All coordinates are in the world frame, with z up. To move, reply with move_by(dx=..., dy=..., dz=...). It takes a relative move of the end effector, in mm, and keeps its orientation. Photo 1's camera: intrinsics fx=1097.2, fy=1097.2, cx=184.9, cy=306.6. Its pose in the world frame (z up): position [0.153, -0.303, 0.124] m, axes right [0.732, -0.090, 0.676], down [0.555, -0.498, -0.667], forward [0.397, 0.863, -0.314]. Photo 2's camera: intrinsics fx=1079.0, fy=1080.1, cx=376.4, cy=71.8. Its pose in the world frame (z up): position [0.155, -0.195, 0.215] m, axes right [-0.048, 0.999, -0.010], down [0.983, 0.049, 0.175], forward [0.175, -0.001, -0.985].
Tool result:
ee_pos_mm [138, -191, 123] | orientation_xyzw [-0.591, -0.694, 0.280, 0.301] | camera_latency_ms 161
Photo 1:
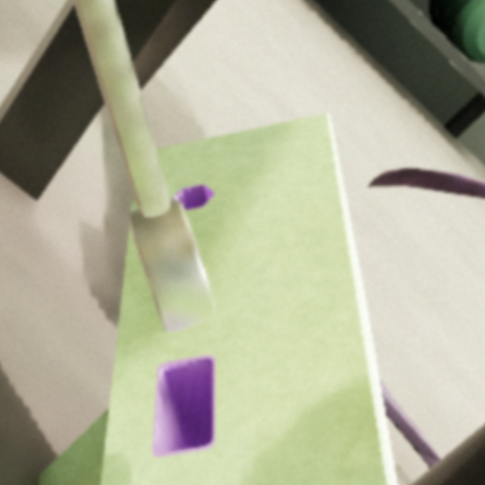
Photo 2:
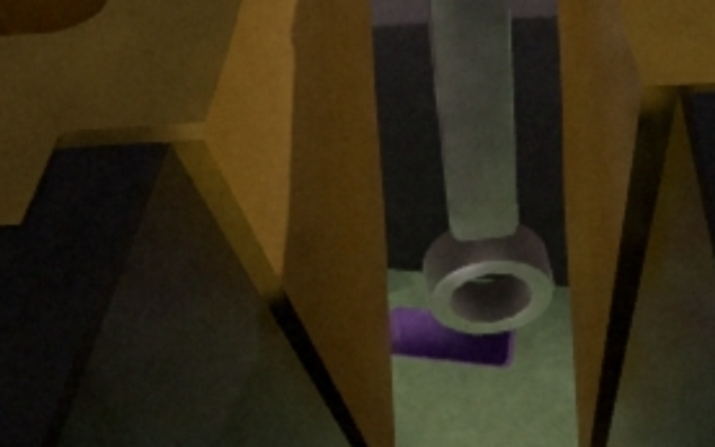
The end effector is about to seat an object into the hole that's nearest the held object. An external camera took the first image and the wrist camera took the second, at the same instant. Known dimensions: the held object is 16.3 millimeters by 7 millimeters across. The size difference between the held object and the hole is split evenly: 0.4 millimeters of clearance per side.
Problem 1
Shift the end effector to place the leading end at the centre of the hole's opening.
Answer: move_by(dx=7, dy=-5, dz=-9)
